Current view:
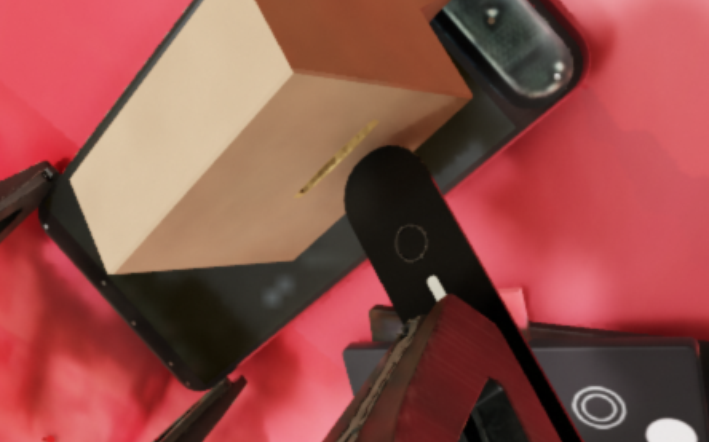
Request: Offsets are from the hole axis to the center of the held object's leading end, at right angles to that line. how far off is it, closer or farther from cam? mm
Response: farther, 3 mm

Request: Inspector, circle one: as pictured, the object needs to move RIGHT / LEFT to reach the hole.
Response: Left

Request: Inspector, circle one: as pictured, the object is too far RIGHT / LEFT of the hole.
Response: Right

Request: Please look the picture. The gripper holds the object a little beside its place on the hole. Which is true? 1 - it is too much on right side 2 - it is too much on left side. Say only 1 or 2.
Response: 1
